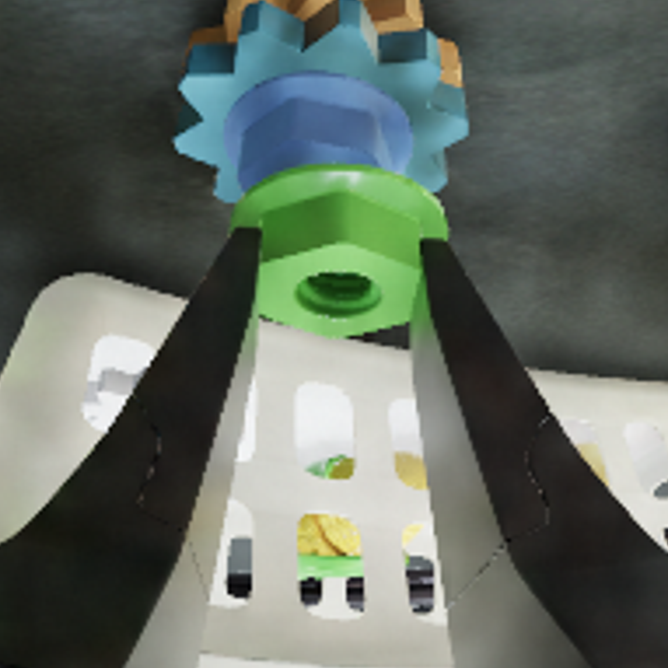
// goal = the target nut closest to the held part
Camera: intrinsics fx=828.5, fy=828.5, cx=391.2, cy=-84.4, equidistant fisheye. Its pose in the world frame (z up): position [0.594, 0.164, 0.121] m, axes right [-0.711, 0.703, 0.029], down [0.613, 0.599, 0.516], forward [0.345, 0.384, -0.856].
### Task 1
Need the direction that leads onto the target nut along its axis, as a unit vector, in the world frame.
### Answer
[0.00, 0.00, -1.00]

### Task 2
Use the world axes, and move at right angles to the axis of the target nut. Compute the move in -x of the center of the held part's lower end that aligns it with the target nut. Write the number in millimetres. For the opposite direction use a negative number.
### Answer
-5

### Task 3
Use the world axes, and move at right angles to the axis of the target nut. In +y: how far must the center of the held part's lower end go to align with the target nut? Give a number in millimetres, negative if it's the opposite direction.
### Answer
-1

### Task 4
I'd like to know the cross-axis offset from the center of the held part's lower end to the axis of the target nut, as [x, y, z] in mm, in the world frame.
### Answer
[4.8, -1.1, 0.0]

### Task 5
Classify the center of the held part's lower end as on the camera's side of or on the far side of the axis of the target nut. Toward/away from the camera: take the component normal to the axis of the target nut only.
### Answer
camera's side

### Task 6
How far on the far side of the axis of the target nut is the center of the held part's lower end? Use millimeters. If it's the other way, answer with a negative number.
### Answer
-3
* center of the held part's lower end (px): [338, 231]
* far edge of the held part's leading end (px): [335, 289]
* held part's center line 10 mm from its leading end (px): [338, 283]
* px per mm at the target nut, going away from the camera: 3.8
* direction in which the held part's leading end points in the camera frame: [-0.04, -0.52, 0.85]
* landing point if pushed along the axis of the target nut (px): [339, 181]
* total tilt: 0.5°
